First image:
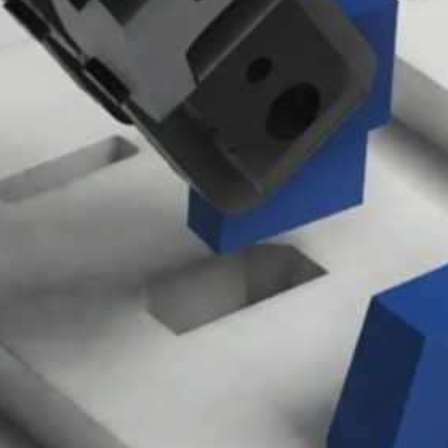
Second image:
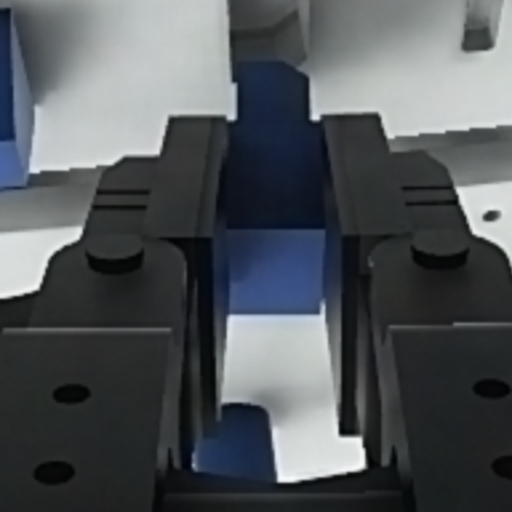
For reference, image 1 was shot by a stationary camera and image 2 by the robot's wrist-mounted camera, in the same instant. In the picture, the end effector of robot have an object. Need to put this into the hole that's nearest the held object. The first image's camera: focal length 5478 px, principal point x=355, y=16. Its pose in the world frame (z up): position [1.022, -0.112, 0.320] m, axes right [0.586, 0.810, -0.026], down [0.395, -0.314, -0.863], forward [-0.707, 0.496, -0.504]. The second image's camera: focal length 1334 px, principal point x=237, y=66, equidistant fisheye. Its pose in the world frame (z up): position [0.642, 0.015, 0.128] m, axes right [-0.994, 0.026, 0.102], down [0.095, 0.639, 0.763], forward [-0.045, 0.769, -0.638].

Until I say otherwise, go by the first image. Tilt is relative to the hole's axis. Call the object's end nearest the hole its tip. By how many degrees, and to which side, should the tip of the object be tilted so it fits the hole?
4.6° to the right
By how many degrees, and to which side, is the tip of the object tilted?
4.6° to the left
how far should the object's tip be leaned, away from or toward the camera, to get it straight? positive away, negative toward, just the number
-4.1°
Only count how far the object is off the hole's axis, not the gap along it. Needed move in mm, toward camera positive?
2 mm
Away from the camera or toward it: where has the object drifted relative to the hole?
Away from it
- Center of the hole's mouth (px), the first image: x=225, y=281
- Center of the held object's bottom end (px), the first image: x=266, y=206
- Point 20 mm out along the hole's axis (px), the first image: x=217, y=114
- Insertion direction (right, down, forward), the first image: [0.03, 0.86, 0.50]
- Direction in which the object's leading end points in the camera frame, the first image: [-0.06, 0.83, 0.56]
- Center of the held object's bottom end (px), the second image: x=272, y=103
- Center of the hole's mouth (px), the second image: x=268, y=34
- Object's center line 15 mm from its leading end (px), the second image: x=273, y=201
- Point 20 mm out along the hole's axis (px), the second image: x=288, y=158
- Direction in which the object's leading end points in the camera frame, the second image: [0.00, -0.79, 0.62]
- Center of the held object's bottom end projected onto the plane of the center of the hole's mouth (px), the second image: x=265, y=60
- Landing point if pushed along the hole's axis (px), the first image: x=269, y=266
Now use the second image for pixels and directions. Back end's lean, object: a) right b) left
b
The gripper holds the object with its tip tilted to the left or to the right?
The tip is tilted to the right.
